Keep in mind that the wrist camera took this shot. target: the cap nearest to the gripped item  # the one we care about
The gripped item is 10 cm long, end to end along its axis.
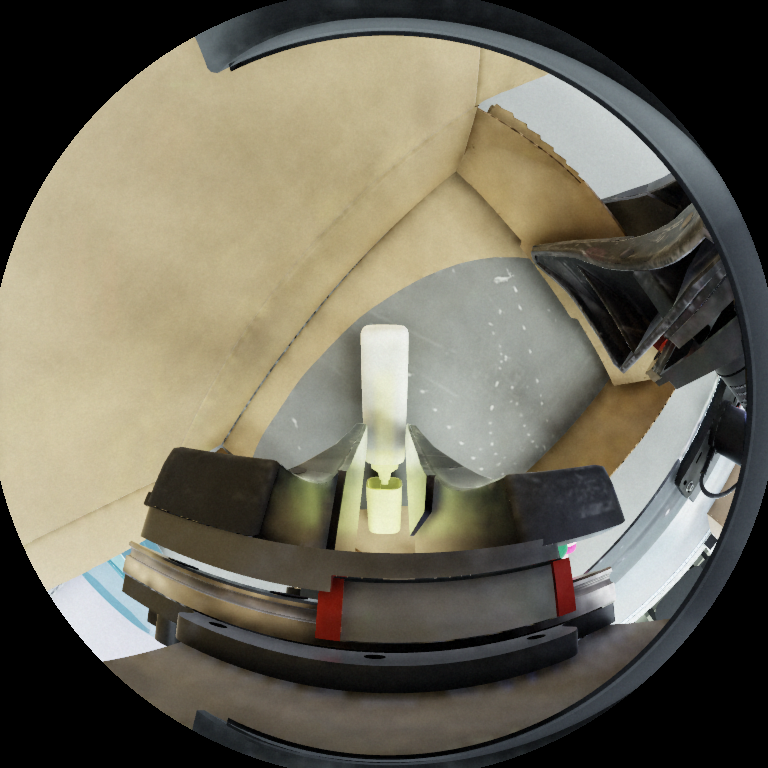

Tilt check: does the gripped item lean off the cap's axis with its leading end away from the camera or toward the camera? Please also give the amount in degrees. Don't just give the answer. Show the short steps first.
If it were straight, the gripped item would be seen about 55° from end-on
It's seen about 46° from end-on
Its back end leans 55 - 46 = 9° toward the camera, so its leading end points away from the camera
Answer: away, 9°
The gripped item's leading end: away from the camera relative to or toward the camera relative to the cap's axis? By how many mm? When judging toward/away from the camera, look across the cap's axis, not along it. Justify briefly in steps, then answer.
Leading end at [384, 483], cap at [384, 483]
Gap along the axis ≈ 1.7 mm
Pushed straight in, it lands at [384, 486]
Its miss has a component of 3.0 px toward the camera
Scale that way ≈ 0.86 px/mm
Offset = 3.0 / 0.86 = 3.5 mm
Answer: toward, 3.5 mm
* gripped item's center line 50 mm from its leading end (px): [384, 417]
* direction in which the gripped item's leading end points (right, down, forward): [0.00, 0.92, 0.40]
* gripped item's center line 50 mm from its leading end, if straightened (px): [384, 411]
